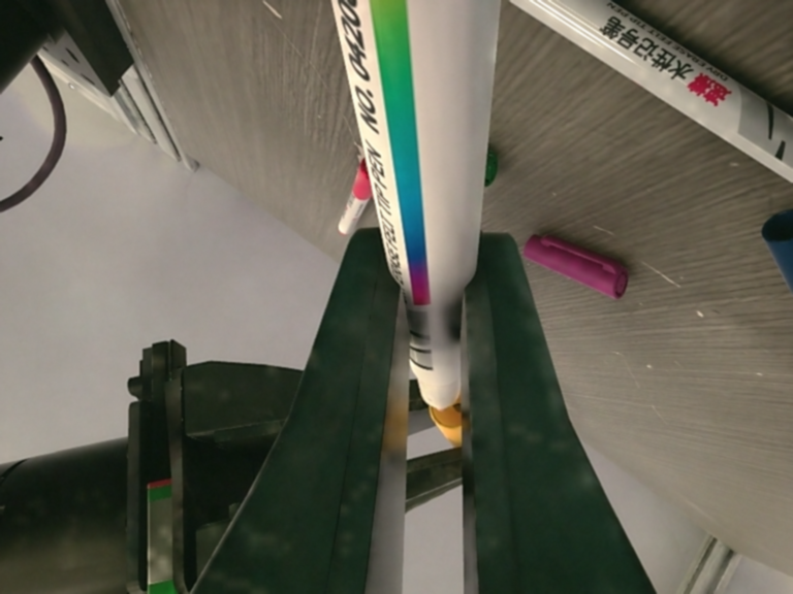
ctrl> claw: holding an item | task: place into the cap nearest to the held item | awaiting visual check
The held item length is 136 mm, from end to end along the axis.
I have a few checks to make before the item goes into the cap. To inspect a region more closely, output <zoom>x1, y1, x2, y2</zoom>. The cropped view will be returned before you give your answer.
<zoom>380, 340, 490, 450</zoom>
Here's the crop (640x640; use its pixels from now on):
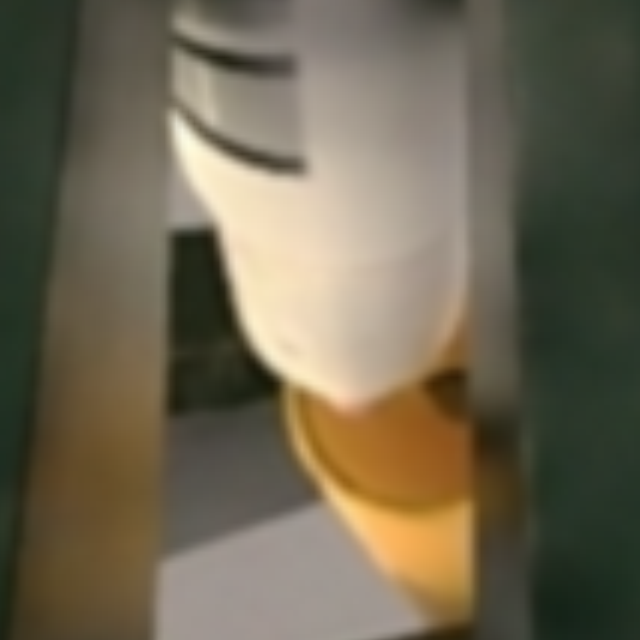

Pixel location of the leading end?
(356, 391)

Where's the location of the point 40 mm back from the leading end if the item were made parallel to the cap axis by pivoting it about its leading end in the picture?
(157, 107)

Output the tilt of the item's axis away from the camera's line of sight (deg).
13°

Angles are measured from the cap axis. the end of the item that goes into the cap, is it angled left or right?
left

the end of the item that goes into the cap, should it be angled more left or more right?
right

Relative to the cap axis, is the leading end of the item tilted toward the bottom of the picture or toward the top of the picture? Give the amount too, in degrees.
down, 1°

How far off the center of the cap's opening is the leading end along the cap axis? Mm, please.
Can't tell exactly from nearly end-on: about 0 to 5 mm. A look from the side would help.

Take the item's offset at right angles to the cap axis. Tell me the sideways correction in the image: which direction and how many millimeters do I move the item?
Right, 2 mm

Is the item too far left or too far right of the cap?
left

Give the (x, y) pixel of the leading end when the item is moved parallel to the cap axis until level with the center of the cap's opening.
(360, 397)

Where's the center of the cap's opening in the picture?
(418, 385)

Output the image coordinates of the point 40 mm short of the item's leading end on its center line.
(336, 68)
